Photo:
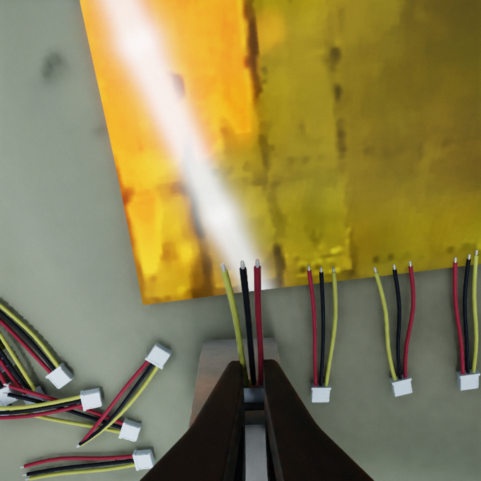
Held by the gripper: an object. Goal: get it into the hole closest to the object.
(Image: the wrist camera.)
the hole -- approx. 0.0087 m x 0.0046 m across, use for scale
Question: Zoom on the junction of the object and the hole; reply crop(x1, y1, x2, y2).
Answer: crop(150, 260, 340, 450)
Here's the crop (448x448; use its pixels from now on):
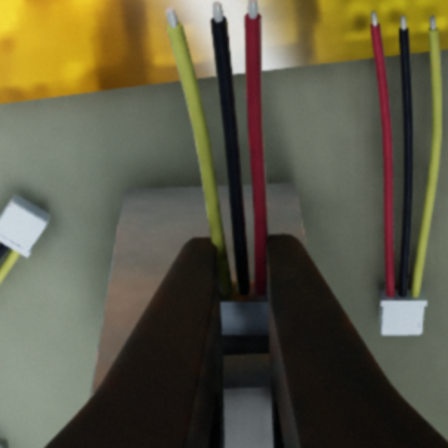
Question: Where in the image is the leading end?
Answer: [245, 326]
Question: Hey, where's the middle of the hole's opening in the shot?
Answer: [246, 341]
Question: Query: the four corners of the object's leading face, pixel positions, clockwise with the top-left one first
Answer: [217, 315], [273, 315], [274, 338], [216, 337]
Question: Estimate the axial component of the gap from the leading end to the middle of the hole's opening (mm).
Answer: 3.2
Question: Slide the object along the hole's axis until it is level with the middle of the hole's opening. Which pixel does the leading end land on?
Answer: [246, 352]
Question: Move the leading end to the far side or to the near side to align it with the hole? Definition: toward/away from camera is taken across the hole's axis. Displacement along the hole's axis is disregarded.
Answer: Far side
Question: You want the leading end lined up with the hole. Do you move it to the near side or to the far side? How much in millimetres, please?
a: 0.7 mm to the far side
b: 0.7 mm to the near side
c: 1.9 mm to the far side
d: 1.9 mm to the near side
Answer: c
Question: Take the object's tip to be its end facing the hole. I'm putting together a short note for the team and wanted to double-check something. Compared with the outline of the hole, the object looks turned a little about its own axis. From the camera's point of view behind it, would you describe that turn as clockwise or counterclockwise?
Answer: Clockwise
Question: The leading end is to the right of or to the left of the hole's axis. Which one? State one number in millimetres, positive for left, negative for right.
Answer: 0.1
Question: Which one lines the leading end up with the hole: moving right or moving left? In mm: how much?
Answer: 0.1 mm right
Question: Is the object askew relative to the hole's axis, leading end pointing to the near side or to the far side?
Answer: Far side
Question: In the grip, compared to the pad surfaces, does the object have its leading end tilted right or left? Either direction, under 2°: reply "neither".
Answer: neither
